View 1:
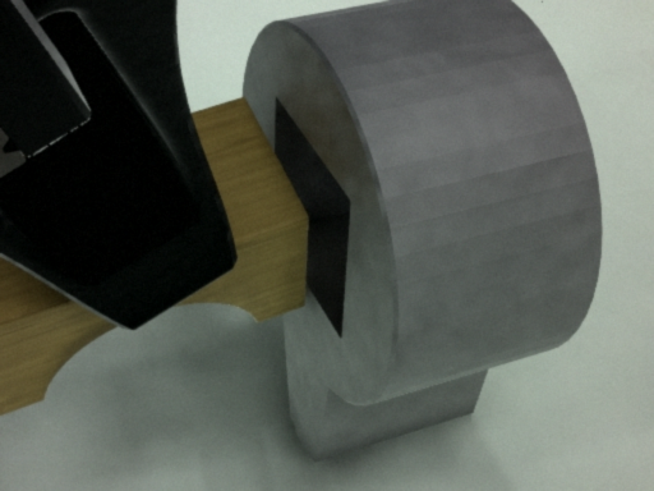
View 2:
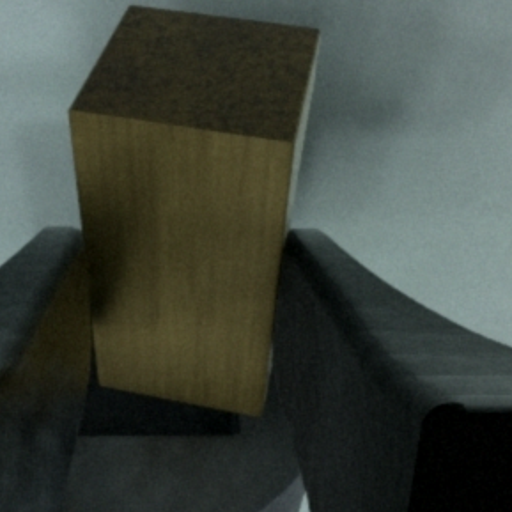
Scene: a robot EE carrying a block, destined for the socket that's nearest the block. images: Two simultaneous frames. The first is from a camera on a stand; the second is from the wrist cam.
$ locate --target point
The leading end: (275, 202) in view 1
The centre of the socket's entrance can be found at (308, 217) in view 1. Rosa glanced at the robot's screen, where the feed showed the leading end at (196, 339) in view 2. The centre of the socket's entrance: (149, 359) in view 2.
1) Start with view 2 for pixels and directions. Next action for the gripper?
Tilt the block's rear end 6 deg nearer to the camera, pivoting on its leading end. Roll it 14 deg anticlockwise, as seen from its rear end. Shift the block 8.6 mm to the left and 2.5 mm nearer to the camera. Then guide it straight in.
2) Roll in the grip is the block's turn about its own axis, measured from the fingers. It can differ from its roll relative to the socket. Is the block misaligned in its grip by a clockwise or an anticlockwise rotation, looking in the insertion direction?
Clockwise
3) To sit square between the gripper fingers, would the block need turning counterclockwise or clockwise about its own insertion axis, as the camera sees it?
Counterclockwise
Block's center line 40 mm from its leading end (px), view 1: (58, 275)
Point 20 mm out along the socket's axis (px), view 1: (198, 243)
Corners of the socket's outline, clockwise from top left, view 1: (275, 95), (350, 200), (341, 340), (273, 230)
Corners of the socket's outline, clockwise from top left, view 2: (68, 292), (232, 291), (240, 435), (55, 436)
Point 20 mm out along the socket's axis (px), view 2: (147, 296)
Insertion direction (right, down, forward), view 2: [-0.02, 0.63, 0.77]
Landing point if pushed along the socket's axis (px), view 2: (195, 347)
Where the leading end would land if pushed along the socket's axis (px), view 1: (289, 199)
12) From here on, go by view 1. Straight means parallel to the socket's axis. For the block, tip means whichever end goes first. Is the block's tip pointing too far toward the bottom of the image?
No
